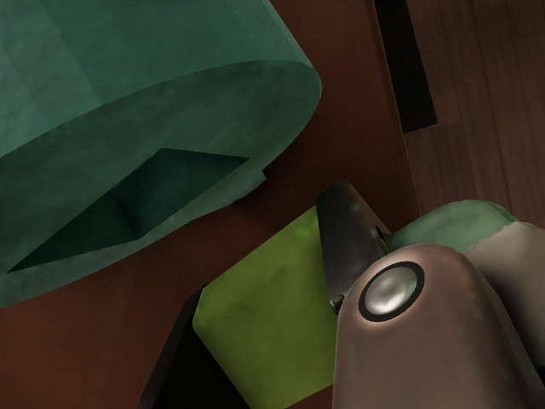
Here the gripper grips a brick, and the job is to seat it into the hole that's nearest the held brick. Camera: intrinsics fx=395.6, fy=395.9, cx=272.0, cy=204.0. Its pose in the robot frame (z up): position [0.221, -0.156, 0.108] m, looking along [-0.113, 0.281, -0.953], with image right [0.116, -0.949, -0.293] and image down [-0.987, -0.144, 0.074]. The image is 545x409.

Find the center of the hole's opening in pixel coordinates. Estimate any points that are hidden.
(147, 206)
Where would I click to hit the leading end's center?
(270, 238)
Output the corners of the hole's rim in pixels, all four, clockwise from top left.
(4, 273), (162, 147), (250, 157), (138, 239)
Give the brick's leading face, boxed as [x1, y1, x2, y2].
[186, 188, 339, 300]
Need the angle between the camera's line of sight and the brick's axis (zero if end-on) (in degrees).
90
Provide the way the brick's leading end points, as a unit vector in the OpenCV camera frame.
[-0.59, -0.80, 0.07]
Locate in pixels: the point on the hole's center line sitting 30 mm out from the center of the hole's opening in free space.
(228, 343)
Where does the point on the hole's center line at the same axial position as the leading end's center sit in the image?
(194, 286)
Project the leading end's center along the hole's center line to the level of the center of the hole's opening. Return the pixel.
(223, 163)
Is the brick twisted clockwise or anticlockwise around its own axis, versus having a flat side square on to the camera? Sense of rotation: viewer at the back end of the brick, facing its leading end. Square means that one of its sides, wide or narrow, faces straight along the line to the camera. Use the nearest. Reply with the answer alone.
Anticlockwise
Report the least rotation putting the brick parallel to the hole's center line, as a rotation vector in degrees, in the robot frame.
[-2, 2, -4]
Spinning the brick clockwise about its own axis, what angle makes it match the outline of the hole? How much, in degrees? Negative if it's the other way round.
+6
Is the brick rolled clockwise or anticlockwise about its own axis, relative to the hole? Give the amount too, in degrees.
6° anticlockwise
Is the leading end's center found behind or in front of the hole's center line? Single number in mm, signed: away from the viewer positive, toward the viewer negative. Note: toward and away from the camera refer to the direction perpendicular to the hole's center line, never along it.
+1
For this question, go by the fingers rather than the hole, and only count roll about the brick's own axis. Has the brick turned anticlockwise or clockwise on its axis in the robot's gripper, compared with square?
Anticlockwise
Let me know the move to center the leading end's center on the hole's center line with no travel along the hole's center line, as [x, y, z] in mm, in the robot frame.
[-9.8, 11.4, 8.2]
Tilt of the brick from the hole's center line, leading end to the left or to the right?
Left
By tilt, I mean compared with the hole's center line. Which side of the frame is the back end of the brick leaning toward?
Right
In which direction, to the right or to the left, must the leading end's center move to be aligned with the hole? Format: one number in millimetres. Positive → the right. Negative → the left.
-17
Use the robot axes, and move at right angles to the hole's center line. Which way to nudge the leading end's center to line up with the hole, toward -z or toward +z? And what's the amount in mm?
8 mm +z
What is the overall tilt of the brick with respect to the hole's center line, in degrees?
5
